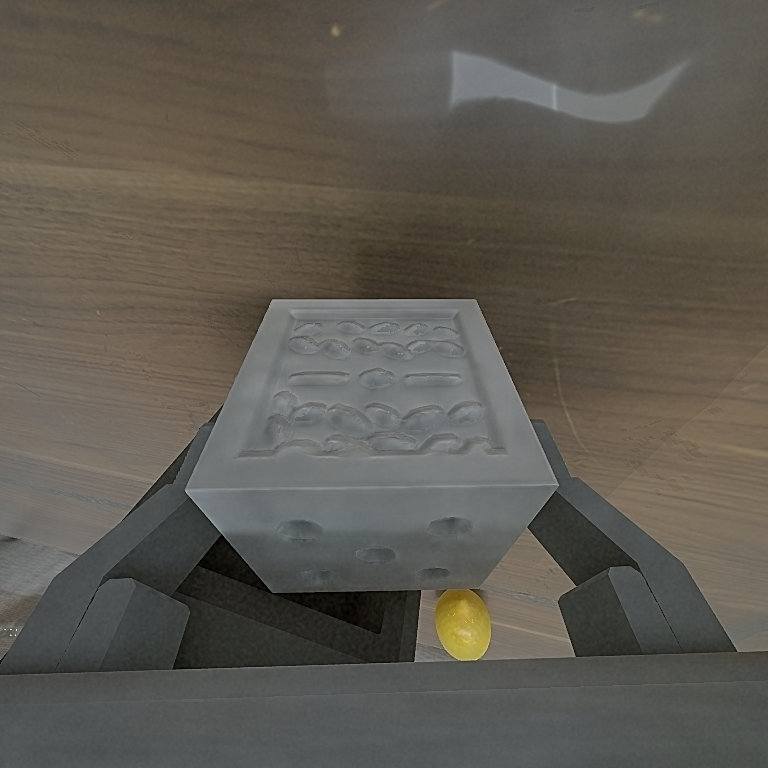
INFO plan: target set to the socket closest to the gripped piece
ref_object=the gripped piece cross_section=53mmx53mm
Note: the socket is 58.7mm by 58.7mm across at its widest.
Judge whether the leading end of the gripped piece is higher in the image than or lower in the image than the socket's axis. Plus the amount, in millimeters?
Lower, 2.1 mm
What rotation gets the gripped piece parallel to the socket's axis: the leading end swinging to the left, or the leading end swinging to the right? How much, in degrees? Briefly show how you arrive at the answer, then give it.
Leading end at (376, 493)
50 mm back along its center line: (374, 376)
If it were straight, that would be at (466, 391)
The difference has a component of 87.1 px to the left
At about 4.42 px/mm, that's 87.1 / 4.42 = 19.7 mm
Its tail end leans asin(19.7 / 50) = 23° that way, so its leading end points to the right
Answer: Left, 23 degrees
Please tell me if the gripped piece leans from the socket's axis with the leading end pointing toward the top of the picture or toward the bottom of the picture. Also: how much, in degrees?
0 degrees
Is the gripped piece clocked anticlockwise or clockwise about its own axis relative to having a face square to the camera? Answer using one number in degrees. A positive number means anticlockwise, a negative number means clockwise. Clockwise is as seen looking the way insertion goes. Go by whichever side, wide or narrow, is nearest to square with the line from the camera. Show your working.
Across its leading end, its midline runs from (291, 494) to (460, 492)
Square to the camera, that would run from (291, 495) to (460, 491)
So it's rolled about 1° clockwise
Answer: -1
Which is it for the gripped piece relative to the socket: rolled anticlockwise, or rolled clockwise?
Anticlockwise
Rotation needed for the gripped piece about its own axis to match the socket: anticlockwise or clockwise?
Clockwise
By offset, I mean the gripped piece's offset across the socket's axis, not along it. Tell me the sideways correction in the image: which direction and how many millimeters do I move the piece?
Left, 13.9 mm
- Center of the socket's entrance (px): (320, 499)
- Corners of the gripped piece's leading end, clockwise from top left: (304, 427), (446, 426), (479, 589), (271, 593)
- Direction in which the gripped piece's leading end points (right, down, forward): [-0.01, 0.72, 0.69]
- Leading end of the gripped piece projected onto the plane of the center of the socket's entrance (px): (358, 513)
